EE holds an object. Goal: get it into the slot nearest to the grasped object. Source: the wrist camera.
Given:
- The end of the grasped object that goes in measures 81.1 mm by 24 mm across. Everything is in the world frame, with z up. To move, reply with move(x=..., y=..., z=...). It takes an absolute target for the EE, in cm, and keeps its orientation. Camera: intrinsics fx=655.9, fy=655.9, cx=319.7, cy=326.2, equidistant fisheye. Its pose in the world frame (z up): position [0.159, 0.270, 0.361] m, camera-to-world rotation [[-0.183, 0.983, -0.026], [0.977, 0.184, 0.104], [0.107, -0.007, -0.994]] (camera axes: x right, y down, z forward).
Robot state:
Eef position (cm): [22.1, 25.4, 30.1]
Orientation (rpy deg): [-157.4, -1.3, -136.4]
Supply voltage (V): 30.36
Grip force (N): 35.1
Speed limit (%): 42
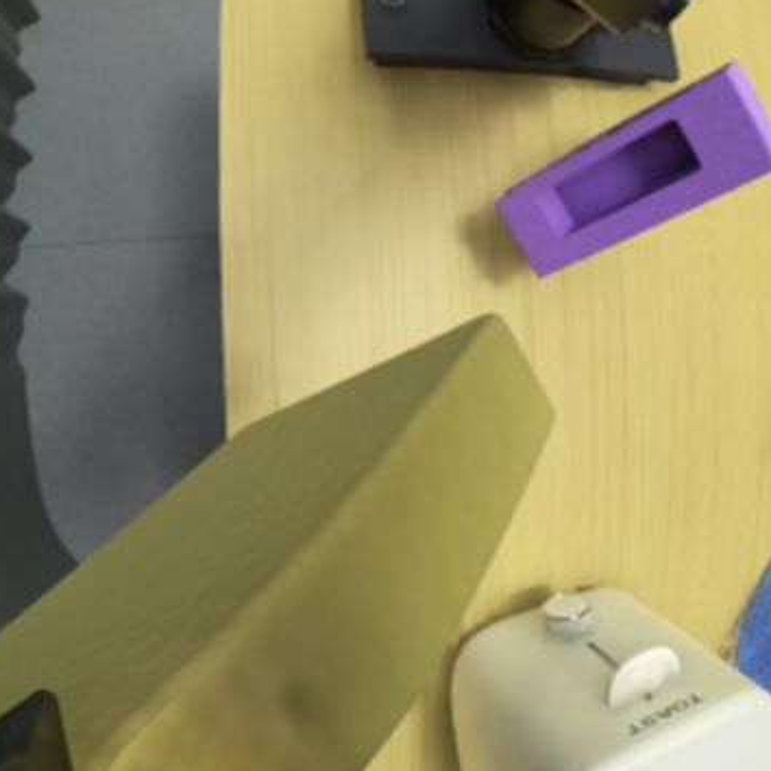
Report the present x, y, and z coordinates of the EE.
[22.1, 25.4, 30.1]
